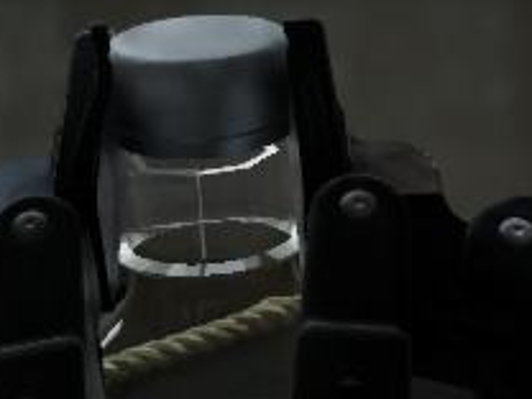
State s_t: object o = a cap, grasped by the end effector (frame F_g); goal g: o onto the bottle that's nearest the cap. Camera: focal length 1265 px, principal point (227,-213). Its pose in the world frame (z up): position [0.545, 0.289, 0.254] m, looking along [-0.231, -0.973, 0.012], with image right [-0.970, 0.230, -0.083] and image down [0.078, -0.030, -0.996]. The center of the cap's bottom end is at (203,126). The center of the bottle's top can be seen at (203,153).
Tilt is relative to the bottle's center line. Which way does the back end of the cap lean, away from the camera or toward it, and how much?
Toward the camera, 4 degrees.
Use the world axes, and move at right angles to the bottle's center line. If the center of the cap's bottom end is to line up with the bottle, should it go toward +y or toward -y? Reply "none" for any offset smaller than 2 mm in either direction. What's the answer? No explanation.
-y
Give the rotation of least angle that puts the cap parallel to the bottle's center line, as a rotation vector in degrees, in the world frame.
[5, 0, 0]
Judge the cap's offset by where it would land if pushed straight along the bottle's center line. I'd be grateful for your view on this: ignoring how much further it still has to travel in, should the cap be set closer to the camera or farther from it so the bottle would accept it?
farther
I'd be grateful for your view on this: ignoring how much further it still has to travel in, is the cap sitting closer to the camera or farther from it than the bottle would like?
closer
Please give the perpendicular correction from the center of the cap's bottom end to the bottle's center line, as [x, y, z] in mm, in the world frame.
[-0.4, -3.4, 0.0]
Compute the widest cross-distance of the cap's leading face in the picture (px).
188 px
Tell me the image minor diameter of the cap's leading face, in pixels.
62 px
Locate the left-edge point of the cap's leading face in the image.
(109,133)
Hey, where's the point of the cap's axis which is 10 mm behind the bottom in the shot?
(199,62)
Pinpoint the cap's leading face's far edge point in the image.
(201,97)
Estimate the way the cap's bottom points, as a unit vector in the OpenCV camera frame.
[0.06, 1.00, 0.07]
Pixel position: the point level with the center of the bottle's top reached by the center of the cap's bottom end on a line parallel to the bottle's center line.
(206,159)
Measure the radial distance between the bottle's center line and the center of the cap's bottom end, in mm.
3.5 mm
